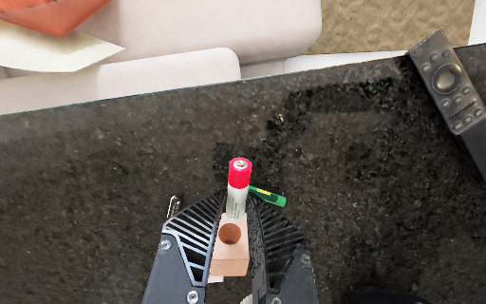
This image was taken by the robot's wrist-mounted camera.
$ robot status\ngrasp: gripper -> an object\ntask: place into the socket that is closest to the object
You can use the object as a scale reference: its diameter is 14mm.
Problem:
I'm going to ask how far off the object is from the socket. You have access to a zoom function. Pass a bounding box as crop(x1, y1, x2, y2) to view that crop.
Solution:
crop(170, 160, 290, 280)
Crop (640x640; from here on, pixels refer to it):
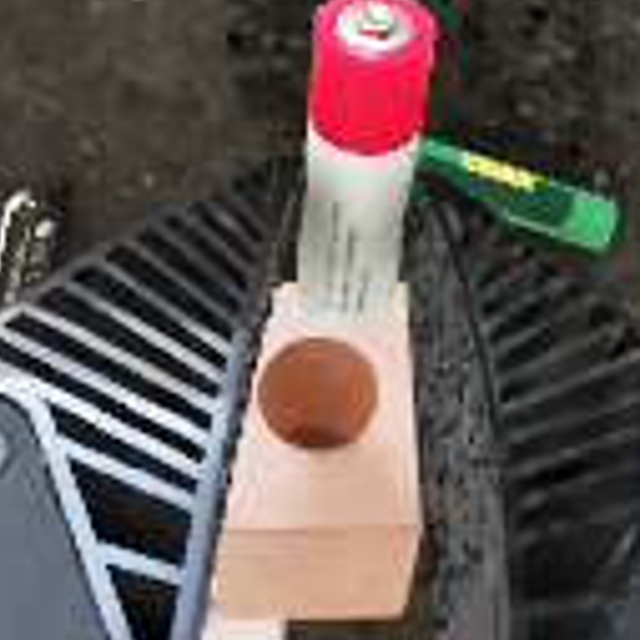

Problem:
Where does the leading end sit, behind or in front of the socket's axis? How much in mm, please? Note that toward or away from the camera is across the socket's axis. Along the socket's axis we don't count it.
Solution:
In front, 1 mm

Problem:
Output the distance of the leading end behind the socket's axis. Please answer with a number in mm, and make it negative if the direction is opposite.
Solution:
-1

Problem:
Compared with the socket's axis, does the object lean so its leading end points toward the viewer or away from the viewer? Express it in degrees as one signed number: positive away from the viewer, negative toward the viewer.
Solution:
-4

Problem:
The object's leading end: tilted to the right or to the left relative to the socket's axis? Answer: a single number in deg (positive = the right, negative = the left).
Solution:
-1

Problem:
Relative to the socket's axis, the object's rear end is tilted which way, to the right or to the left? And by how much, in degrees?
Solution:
Right, 1°

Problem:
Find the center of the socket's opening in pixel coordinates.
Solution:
(318, 391)

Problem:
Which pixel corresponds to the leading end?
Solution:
(345, 288)

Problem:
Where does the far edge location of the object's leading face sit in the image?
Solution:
(348, 249)

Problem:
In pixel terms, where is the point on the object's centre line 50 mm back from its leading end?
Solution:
(376, 18)

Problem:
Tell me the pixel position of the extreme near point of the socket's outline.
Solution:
(313, 451)

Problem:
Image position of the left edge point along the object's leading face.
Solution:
(296, 284)

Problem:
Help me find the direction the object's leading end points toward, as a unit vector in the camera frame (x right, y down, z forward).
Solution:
[-0.09, 0.80, 0.59]

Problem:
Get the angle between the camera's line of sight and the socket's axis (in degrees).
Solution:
29°

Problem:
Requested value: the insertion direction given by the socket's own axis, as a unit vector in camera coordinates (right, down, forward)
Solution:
[-0.08, 0.76, 0.65]

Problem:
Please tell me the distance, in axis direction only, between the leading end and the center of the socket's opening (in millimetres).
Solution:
30 mm

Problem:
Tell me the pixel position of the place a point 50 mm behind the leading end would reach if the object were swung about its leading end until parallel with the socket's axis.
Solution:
(369, 37)

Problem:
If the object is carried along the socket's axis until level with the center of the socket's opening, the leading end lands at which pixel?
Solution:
(335, 397)
